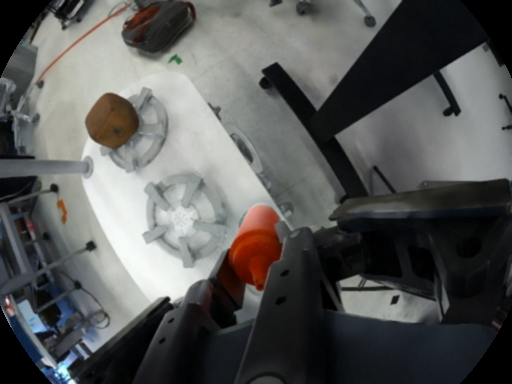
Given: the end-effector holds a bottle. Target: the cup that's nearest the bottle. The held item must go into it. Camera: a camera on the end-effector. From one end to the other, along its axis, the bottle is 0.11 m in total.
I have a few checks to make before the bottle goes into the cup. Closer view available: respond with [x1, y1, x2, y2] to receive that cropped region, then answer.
[180, 120, 340, 280]
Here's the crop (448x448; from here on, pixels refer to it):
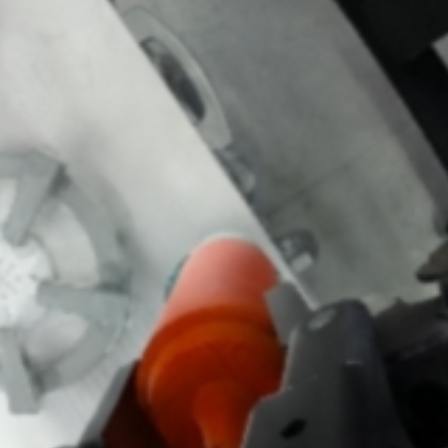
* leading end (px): (228, 286)
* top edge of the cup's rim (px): (226, 245)
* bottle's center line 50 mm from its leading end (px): (226, 333)
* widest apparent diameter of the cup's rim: 119 px
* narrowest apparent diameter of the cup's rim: 114 px
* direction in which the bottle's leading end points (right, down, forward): [0.04, -0.09, 1.00]
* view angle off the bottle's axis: 14°
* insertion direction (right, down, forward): [0.05, -0.07, 1.00]
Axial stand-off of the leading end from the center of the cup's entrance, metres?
Can't tell exactly when looking along the axis: probably 0.0000 to 0.0190 m. A look from the side would settle it.
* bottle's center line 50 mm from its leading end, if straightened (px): (224, 329)
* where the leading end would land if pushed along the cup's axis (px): (229, 276)
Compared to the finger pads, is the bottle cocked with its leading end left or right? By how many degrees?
right, 1°
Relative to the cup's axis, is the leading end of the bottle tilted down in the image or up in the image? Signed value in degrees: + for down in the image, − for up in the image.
-1
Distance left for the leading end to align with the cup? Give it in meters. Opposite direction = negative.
0.0013
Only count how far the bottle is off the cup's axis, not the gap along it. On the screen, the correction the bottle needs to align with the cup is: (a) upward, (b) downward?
(b) downward
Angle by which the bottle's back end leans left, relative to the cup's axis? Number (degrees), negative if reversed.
-1
